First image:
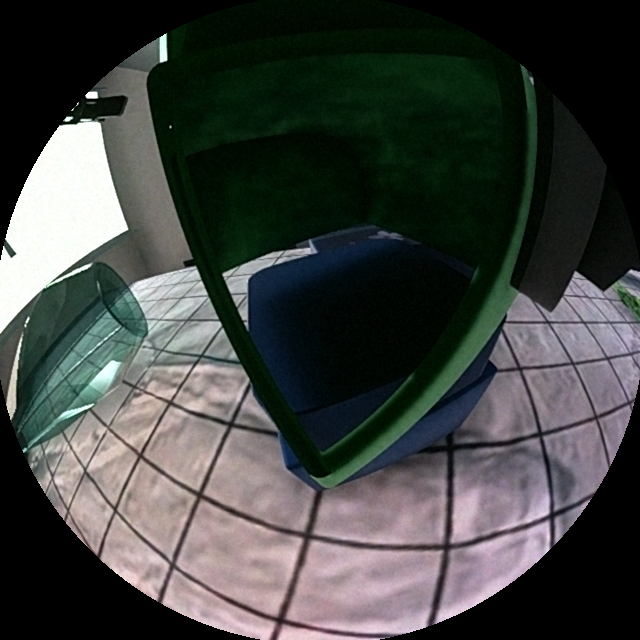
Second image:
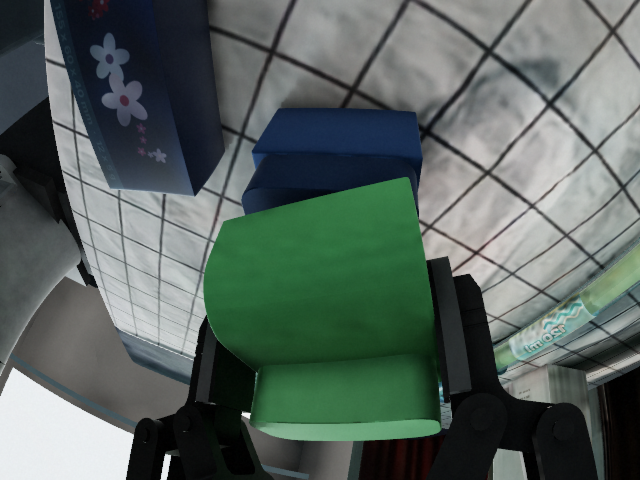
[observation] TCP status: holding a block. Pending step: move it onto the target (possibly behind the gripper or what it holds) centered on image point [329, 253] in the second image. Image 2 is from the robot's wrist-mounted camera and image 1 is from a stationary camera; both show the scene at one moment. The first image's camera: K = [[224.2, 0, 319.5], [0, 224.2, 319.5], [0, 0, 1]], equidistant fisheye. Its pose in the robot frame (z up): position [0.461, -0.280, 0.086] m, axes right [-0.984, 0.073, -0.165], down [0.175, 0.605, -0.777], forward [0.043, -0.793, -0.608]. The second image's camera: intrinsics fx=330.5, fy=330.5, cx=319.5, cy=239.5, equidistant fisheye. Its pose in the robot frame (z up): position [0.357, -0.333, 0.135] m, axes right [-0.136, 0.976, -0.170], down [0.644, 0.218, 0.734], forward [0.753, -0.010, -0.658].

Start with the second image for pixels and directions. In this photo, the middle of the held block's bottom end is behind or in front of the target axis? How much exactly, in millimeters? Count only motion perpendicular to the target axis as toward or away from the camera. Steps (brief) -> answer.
The second image: leading end at (338, 263), target at (329, 253)
The first image: leading end at (360, 277), target at (358, 284)
Let g be the gap along the axis, d the offset away from the second image's camera, and s the offset to the right in the second image
s ≈ 3.8 mm
In the second image it looks 3.2 mm out along the axis: 0.77 g + 0.63 d - 0.01 s = 3.2
In the first image it looks 0.6 mm across the axis (right is positive): -0.97 d + 0.23 s = 0.6
Solving: g = 4.0 mm, d = 0.3 mm
Final answer: 0.3 mm behind
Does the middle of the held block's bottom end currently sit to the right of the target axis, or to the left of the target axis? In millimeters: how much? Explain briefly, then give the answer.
Leading end at (338, 263), target at (329, 253)
Gap along the axis ≈ 4.0 mm
Pushed straight on, it lands at (339, 255)
Its miss has a component of 10.3 px to the right
Scale that way ≈ 2.7 px/mm
Offset = 10.3 / 2.7 = 3.8 mm
Final answer: 3.8 mm right
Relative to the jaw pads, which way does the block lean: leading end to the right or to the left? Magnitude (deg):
0°
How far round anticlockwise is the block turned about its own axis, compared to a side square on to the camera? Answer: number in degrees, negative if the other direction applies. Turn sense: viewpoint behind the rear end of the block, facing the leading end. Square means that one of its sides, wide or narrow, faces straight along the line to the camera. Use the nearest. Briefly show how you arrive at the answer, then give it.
Across its leading end, its midline runs from (263, 276) to (423, 248)
Square to the camera, that would run from (254, 258) to (422, 268)
So it's rolled about 20° anticlockwise
Final answer: +20
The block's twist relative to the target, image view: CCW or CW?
CCW
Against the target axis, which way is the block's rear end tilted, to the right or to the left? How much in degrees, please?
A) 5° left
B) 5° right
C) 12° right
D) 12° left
B
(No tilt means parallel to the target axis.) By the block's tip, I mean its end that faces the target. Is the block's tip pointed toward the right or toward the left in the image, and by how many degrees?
Toward the left, 5°
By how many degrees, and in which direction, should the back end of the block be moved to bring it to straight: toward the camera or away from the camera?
3°, away from the camera
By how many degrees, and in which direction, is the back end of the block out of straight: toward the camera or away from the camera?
3°, toward the camera
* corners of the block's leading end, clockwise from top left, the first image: (209, 277), (365, 220), (519, 291), (326, 491)
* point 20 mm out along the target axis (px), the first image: (350, 207)
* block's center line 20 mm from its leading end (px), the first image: (358, 192)
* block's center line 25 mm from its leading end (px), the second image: (334, 323)
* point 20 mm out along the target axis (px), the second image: (320, 298)
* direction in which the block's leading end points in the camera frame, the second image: [0.08, -0.71, 0.70]
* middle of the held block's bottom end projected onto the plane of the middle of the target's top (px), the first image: (361, 291)
